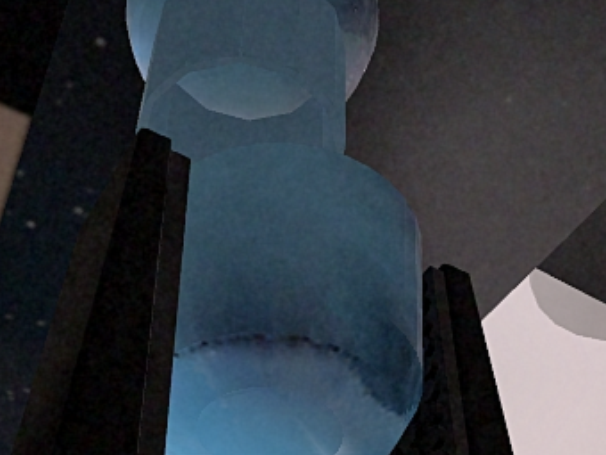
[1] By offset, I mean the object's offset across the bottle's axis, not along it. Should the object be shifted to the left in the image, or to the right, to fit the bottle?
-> It should be shifted to the left.
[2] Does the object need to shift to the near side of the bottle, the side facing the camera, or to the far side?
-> far
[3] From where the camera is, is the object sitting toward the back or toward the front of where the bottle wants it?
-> front
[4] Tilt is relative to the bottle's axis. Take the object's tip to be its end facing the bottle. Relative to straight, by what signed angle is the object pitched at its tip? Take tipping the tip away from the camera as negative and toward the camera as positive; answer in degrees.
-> +5°
